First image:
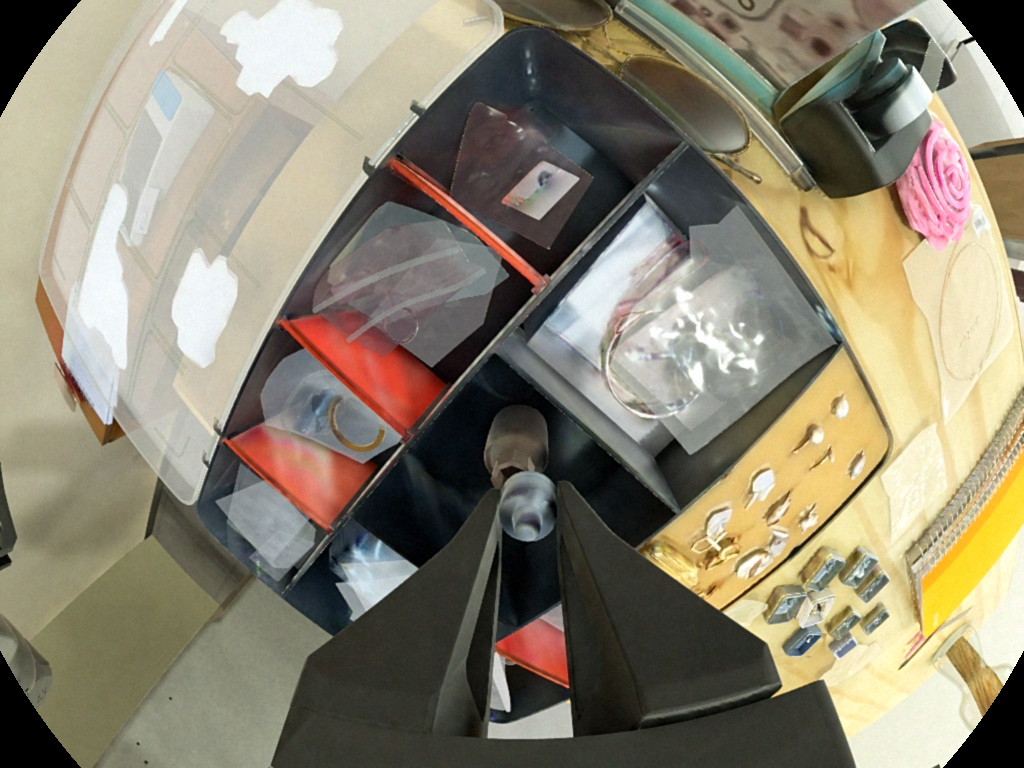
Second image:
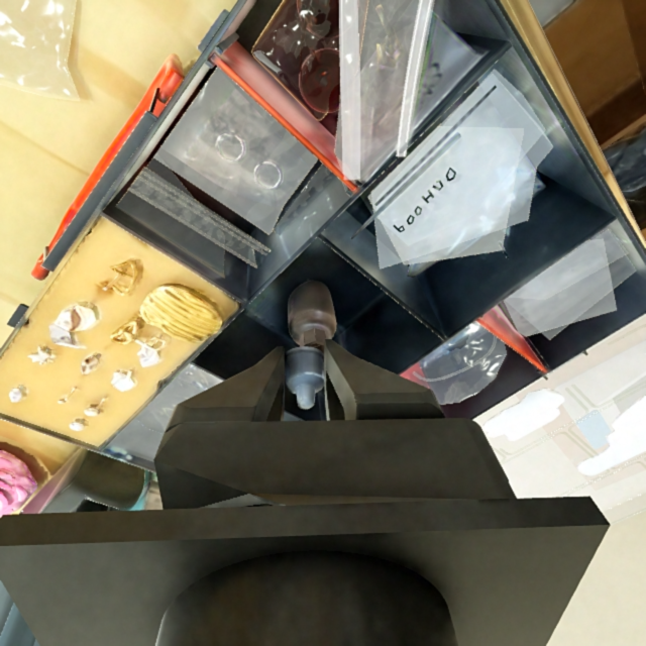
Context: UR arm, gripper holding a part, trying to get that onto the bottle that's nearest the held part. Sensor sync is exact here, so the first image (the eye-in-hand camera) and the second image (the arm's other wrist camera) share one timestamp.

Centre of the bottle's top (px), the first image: (511, 480)
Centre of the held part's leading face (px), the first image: (529, 498)
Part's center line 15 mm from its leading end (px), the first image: (528, 519)
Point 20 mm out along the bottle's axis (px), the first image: (505, 518)
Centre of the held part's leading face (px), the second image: (303, 358)
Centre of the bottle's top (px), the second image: (315, 352)
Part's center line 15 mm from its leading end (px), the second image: (305, 390)
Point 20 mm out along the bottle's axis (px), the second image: (320, 387)
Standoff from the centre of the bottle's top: 5.8 mm
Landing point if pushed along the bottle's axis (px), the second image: (302, 348)
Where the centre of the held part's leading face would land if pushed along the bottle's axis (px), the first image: (530, 487)
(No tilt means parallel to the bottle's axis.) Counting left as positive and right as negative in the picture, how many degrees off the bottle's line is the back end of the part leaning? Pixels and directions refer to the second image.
2.5°
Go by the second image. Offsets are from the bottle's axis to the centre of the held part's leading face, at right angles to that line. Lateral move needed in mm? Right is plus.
5.3 mm
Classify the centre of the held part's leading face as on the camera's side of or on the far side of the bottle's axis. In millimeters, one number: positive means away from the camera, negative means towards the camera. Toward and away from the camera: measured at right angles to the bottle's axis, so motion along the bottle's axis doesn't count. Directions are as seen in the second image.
-3.1
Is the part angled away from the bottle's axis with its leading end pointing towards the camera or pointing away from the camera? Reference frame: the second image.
Towards
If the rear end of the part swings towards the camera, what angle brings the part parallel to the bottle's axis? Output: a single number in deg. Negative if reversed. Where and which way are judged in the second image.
11.1
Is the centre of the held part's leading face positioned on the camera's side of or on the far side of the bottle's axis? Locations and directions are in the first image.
Far side
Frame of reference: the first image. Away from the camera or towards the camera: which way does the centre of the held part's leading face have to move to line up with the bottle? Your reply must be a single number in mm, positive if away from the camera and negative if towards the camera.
-1.9
